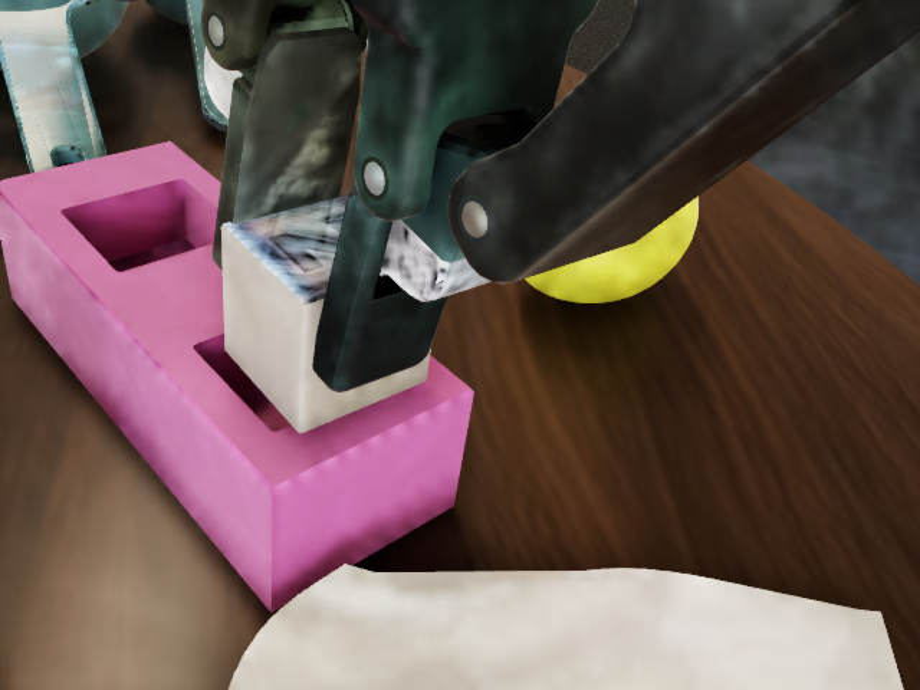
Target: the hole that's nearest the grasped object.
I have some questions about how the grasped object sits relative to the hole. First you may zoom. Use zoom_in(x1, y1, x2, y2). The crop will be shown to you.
zoom_in(60, 150, 510, 600)
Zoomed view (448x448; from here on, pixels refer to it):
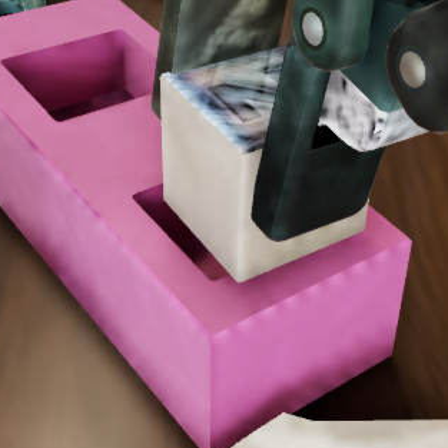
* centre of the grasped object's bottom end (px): (264, 216)
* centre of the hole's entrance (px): (238, 208)
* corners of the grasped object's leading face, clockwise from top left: (160, 201), (286, 157), (367, 231), (238, 286)
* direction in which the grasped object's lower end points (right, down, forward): [-0.14, 0.78, 0.61]

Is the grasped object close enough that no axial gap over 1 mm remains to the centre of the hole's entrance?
yes
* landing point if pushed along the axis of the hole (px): (264, 219)
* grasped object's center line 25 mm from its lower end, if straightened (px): (270, 105)

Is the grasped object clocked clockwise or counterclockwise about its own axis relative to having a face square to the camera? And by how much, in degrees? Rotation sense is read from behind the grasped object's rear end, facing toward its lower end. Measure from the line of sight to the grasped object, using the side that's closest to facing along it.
counterclockwise, 36°

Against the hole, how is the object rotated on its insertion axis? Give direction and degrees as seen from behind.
Clockwise 2°

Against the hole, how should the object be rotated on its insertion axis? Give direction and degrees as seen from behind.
Anticlockwise 2°

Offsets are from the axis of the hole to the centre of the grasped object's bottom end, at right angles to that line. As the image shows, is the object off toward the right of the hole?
Yes

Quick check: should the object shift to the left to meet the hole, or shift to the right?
It should shift to the left.

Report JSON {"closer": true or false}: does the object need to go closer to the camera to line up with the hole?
{"closer": false}

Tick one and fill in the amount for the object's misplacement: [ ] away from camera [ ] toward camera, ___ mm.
Toward camera, 3.0 mm
